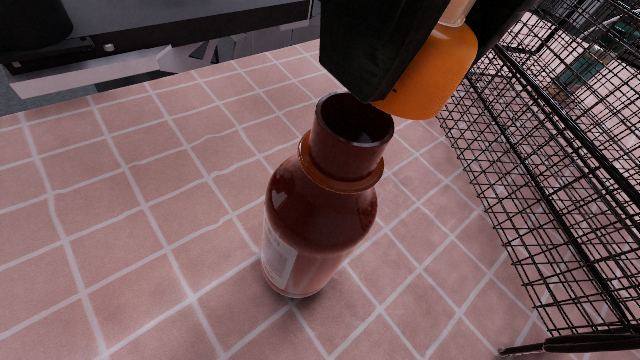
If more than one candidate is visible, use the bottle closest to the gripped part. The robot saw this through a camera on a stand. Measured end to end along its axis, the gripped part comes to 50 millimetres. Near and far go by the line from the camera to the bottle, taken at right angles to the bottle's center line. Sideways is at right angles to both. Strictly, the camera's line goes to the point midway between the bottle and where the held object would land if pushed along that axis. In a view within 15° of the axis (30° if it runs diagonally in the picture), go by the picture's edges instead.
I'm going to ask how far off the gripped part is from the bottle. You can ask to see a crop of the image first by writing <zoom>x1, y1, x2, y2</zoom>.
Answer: <zoom>240, 0, 470, 230</zoom>
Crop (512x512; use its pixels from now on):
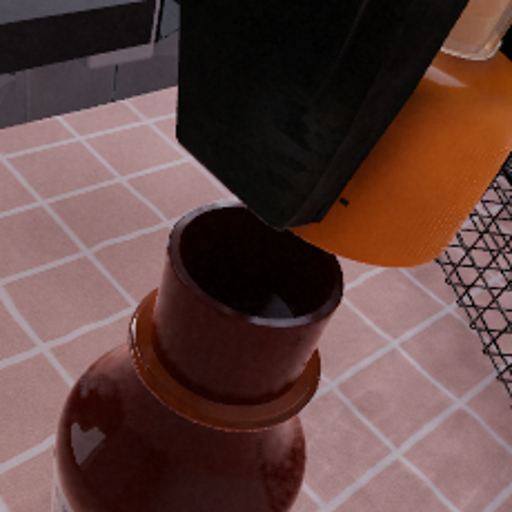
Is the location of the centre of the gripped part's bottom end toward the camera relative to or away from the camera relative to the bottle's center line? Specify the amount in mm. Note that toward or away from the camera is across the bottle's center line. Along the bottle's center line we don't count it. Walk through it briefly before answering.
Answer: Leading end at [342, 192], bottle at [258, 258]
Gap along the axis ≈ 5.4 mm
Pushed straight on, it lands at [327, 223]
Its miss has a component of 59.0 px away from the camera
Scale that way ≈ 4.3 px/mm
Offset = 59.0 / 4.3 = 13.7 mm
So: 13.7 mm away
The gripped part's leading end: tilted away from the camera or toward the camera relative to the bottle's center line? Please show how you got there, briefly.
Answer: Leading end at [342, 192]
10 mm back along its center line: [379, 125]
If it were straight, that would be at [374, 125]
The difference has a component of 2.6 px away from the camera
At about 3.69 px/mm, that's 2.6 / 3.69 = 0.7 mm
Its rear end leans asin(0.7 / 10) = 4° that way, so its leading end points toward the camera
So: Toward
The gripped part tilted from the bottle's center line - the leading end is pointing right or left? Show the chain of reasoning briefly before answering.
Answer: Leading end at [342, 192]
10 mm back along its center line: [379, 125]
If it were straight, that would be at [374, 125]
The difference has a component of 4.3 px right
At about 7.9 px/mm, that's 4.3 / 7.9 = 0.5 mm
Its rear end leans asin(0.5 / 10) = 3° that way, so its leading end points left
So: Left
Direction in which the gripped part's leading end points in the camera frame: [-0.27, 0.59, 0.76]
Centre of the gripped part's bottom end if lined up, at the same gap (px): [271, 226]
